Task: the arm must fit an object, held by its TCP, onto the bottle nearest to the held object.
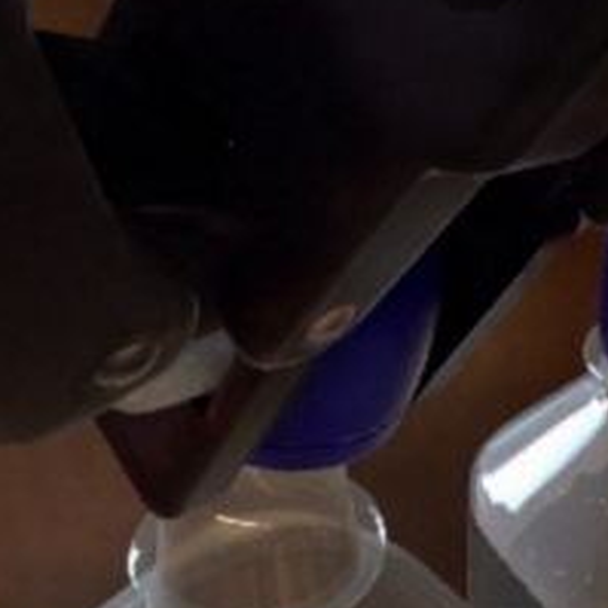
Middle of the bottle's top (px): (246, 430)
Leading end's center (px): (283, 384)
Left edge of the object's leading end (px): (154, 382)
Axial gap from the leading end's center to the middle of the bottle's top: 8.7 mm
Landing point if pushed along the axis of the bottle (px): (288, 444)
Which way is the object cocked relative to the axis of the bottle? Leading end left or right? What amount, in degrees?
10.8° left
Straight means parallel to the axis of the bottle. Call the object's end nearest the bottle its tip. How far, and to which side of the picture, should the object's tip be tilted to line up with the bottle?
10.8° to the right
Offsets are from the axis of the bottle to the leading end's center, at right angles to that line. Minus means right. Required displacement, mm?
4.9 mm
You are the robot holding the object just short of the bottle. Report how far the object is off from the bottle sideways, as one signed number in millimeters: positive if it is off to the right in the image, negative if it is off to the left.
+4.9 mm
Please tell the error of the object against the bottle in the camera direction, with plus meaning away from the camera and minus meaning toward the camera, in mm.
-3.9 mm
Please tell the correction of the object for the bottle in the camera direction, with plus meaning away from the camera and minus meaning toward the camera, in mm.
+3.9 mm
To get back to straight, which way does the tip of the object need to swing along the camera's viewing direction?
Toward the camera
